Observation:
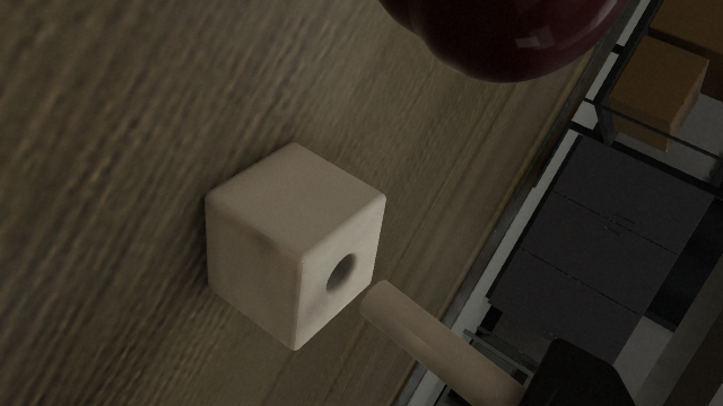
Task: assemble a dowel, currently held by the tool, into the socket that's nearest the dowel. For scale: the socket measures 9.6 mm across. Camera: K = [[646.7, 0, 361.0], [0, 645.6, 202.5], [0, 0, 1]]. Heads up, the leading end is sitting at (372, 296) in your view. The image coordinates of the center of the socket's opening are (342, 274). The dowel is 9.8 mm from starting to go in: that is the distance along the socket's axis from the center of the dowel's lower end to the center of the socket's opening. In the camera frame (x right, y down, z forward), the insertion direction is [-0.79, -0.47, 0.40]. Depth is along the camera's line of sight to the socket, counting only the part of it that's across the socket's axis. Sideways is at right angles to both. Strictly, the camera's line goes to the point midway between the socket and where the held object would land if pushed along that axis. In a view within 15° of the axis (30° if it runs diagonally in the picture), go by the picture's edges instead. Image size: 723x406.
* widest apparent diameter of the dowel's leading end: 42 px
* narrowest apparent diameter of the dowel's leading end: 15 px
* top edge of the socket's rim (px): (355, 255)
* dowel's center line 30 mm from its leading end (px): (488, 388)
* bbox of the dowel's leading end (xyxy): [358, 279, 386, 313]
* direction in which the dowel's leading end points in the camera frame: [-0.73, -0.52, 0.44]
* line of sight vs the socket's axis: 68 degrees
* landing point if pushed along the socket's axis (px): (337, 272)

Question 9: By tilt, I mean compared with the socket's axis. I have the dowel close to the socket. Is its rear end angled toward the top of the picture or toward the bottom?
Bottom

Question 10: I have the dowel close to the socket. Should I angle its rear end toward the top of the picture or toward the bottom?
Top

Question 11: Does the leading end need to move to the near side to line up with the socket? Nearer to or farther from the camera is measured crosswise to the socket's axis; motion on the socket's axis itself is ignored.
no
